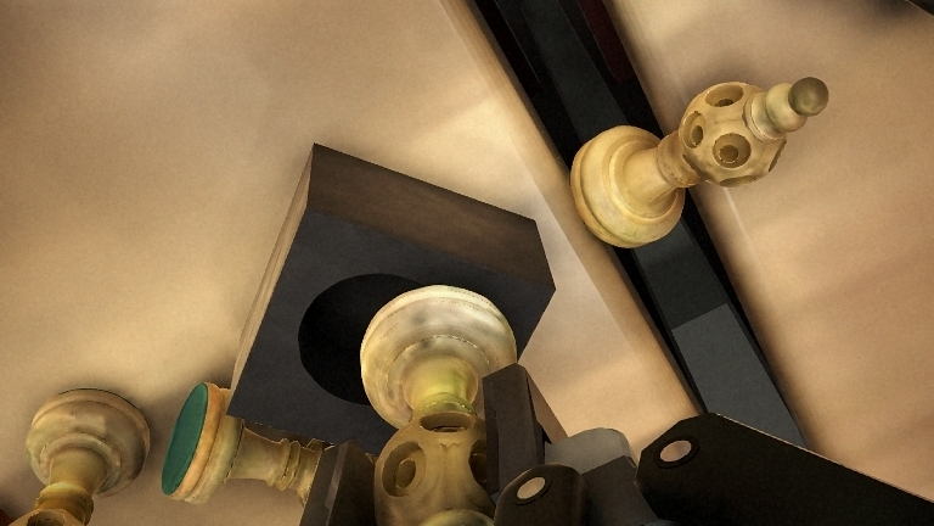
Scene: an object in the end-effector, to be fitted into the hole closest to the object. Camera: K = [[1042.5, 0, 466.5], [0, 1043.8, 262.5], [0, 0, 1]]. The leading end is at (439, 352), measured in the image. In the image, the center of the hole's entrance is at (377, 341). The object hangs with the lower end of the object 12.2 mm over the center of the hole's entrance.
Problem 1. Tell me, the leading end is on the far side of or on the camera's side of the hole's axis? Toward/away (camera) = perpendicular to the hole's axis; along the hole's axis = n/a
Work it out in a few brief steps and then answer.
Leading end at (439, 352), hole at (377, 341)
Gap along the axis ≈ 12.2 mm
Pushed straight in, it lands at (435, 319)
Its miss has a component of 18.9 px towards the camera
Scale that way ≈ 4.0 px/mm
Offset = 18.9 / 4.0 = 4.7 mm
=> Camera's side

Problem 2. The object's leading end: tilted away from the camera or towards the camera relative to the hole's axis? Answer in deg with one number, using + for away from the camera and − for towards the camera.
5

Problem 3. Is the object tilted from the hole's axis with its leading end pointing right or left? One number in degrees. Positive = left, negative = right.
-1

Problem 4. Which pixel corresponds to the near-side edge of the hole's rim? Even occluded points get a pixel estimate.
(372, 273)

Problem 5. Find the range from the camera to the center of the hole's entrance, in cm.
22.1 cm

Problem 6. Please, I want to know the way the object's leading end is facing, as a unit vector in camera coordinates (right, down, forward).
[-0.06, -0.42, 0.91]

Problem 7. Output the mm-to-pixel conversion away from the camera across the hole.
4.0

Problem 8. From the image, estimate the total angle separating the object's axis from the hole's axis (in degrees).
5
